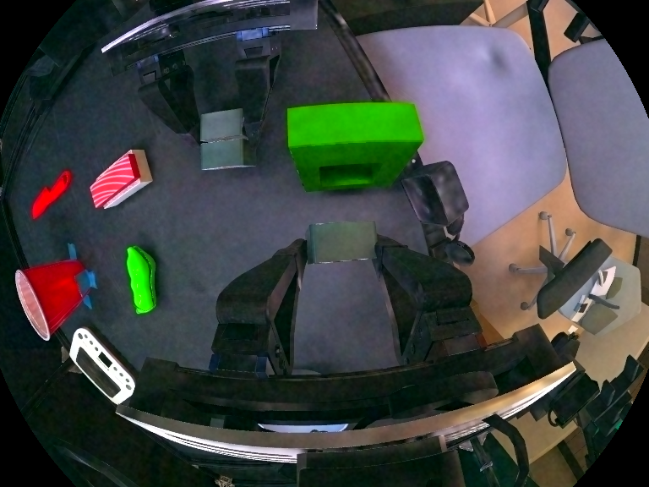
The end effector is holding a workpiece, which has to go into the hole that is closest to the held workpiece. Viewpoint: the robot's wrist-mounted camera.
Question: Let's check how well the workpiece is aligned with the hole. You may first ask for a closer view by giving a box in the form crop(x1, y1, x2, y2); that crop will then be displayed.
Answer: crop(260, 120, 420, 280)
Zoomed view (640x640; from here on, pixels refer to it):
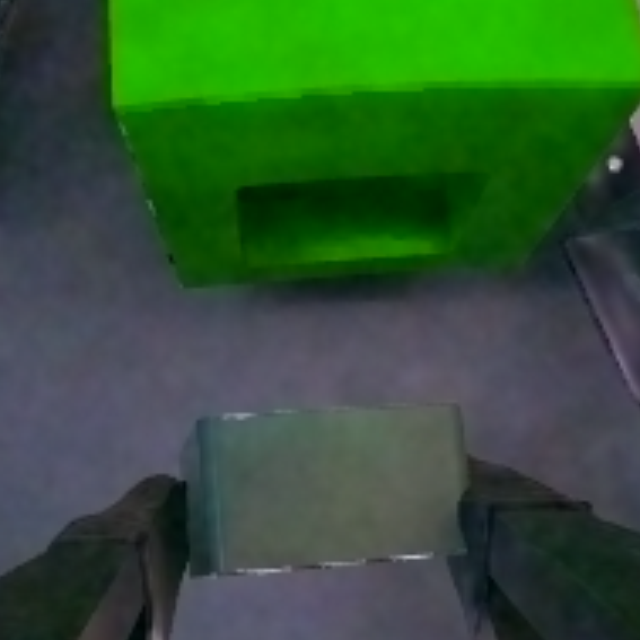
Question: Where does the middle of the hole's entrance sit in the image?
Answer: (355, 222)
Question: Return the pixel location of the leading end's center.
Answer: (308, 428)
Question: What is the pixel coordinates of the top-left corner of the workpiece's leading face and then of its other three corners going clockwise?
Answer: (197, 414), (465, 399), (390, 439), (177, 454)
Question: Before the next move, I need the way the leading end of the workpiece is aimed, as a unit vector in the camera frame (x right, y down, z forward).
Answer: [-0.09, -0.99, 0.08]
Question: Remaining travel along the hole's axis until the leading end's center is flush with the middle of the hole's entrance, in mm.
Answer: 33.5 mm
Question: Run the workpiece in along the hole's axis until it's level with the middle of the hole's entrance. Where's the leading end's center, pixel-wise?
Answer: (288, 222)
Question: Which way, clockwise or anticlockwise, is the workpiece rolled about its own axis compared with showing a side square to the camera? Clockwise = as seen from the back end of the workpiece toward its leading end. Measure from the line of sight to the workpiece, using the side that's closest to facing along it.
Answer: clockwise
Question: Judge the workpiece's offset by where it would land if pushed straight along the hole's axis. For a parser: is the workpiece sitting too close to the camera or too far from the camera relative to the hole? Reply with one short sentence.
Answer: It is too close to the camera.
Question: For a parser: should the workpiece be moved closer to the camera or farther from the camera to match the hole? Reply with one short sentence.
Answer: It should be moved farther from the camera.
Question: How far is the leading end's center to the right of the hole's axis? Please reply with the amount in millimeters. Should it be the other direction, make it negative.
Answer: -10.7
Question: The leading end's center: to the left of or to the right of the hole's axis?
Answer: left
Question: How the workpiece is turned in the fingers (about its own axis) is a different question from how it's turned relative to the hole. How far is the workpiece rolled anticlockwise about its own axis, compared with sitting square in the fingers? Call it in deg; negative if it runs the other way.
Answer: -10
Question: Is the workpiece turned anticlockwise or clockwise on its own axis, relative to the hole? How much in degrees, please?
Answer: 11 degrees clockwise
